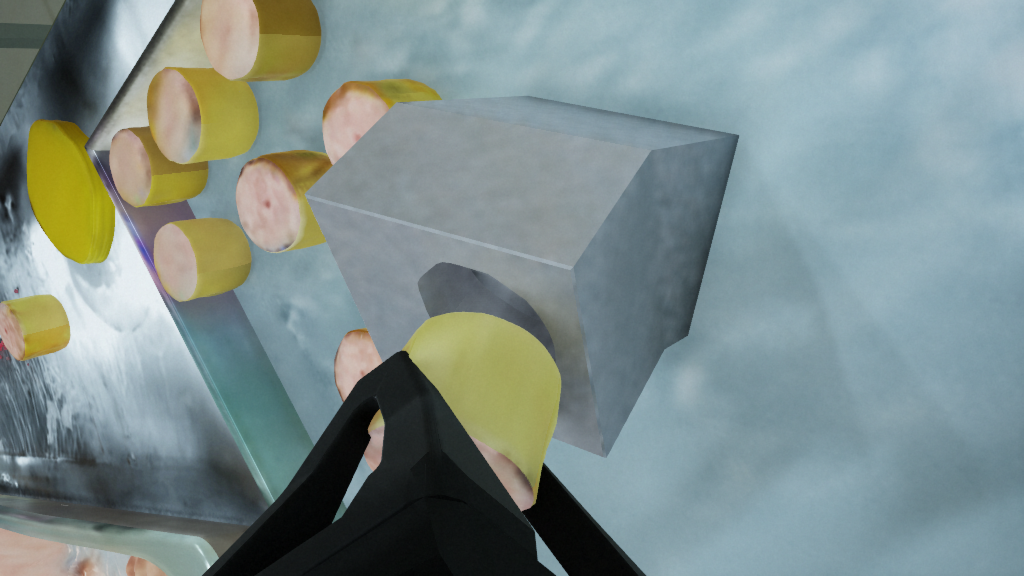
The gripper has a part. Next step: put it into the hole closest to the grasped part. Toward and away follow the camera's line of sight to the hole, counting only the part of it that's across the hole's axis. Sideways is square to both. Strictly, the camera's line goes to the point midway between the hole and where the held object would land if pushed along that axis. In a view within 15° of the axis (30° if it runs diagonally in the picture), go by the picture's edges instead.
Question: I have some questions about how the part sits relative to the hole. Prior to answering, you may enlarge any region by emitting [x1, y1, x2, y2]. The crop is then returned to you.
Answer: [360, 170, 700, 510]
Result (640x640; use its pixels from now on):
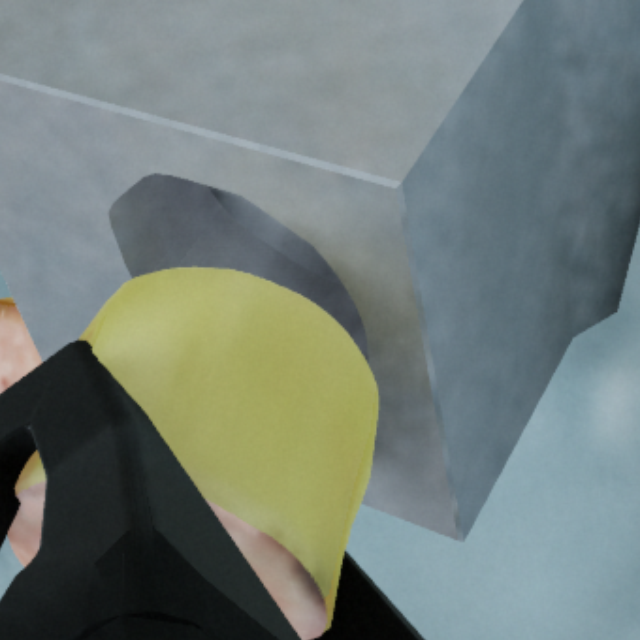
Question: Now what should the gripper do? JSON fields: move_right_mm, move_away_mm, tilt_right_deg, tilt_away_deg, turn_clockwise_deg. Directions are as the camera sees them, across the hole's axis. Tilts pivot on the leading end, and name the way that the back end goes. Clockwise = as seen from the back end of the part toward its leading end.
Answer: {"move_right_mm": -4.8, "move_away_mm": 6.5, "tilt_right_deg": -12, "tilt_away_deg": 9, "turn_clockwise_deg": 0}
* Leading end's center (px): (243, 349)
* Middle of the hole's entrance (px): (239, 289)
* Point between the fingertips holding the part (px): (152, 450)
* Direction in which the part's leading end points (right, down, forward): [0.26, -0.72, 0.65]
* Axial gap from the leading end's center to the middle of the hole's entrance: 10 mm
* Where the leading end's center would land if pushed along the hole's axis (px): (284, 290)
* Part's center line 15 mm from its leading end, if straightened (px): (179, 442)
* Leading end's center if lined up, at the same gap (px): (198, 347)
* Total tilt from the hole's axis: 14.9°
